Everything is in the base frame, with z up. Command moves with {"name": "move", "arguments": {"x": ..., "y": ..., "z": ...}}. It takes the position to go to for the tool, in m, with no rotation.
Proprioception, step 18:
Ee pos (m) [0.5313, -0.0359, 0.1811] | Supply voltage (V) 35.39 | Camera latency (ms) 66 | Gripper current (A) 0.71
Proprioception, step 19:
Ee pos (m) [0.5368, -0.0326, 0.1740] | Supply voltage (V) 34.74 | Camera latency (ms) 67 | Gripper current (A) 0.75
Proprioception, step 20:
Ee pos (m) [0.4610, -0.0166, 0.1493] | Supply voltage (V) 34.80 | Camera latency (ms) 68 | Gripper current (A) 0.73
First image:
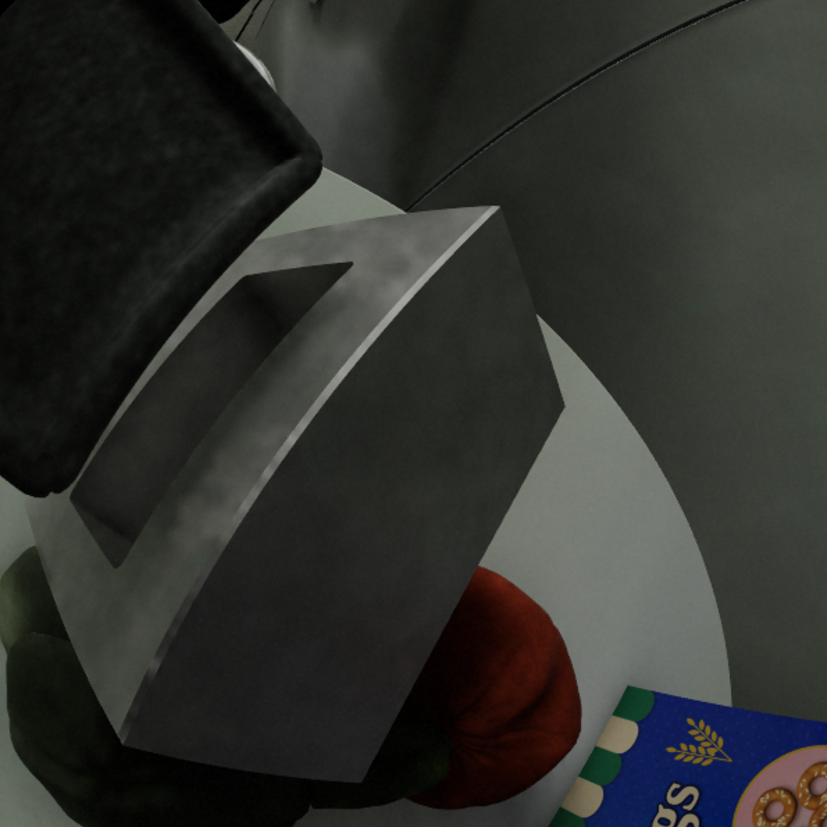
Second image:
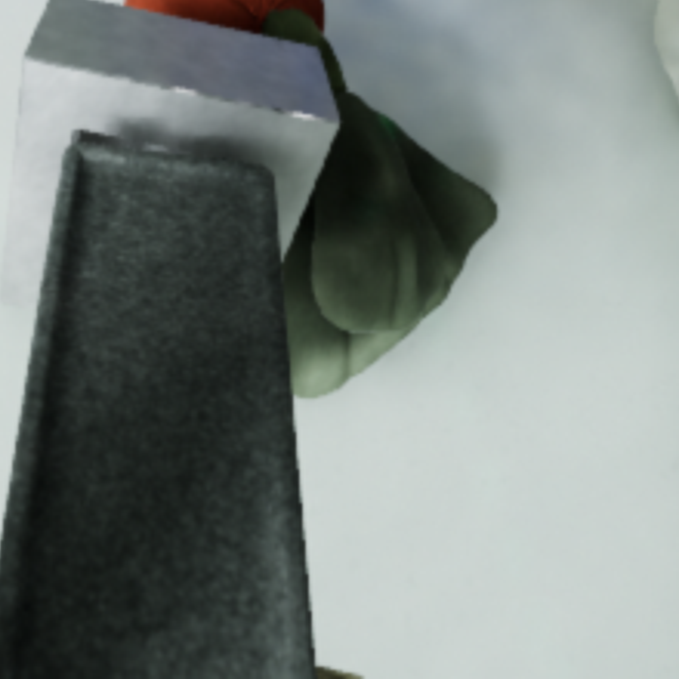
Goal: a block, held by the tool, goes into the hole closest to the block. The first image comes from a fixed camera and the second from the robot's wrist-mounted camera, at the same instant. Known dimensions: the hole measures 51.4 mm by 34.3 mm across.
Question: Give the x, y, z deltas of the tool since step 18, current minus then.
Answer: [-0.0703, 0.0193, -0.0318]
